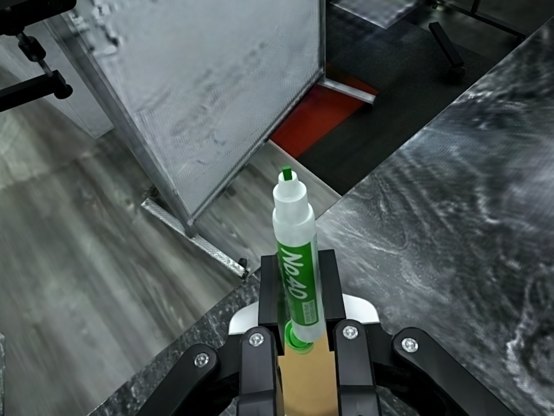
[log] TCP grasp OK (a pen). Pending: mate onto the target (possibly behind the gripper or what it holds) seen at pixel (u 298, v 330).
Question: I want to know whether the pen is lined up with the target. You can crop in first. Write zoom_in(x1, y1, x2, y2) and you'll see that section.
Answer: zoom_in(250, 270, 350, 370)
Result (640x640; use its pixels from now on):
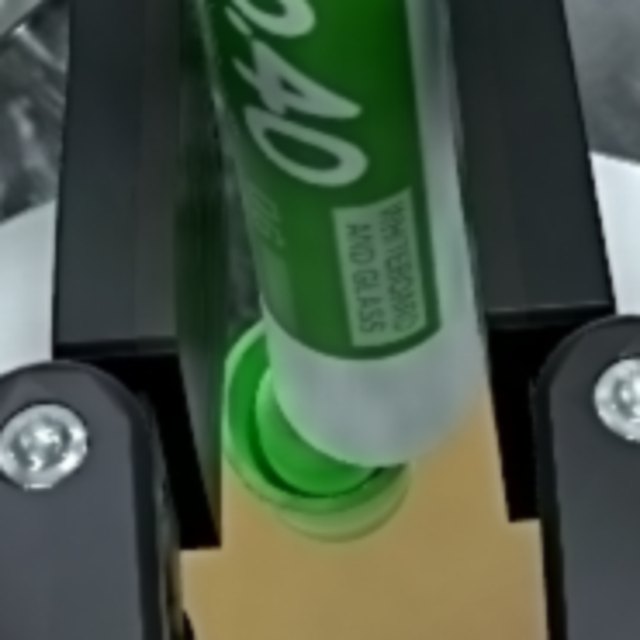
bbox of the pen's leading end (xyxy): [271, 272, 483, 470]

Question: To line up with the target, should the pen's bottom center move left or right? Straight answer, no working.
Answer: left

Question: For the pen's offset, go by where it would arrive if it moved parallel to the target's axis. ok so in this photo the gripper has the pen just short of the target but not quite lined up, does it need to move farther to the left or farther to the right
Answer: farther to the left
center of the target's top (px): [312, 389]
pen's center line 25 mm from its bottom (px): [356, 218]

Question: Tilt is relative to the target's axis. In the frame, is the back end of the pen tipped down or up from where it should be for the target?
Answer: up

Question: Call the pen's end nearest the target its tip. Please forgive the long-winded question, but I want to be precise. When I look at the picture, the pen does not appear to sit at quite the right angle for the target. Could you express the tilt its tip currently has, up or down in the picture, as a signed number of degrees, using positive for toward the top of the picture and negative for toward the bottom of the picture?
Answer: -13.1°

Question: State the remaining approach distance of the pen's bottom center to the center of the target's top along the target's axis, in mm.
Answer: Hard to tell from nearly end-on: roughly 0 to 20 mm. A side view would help.
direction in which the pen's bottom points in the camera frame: [0.13, 0.70, 0.70]
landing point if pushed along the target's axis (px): [378, 378]
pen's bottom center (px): [377, 368]
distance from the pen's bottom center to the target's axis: 6 mm
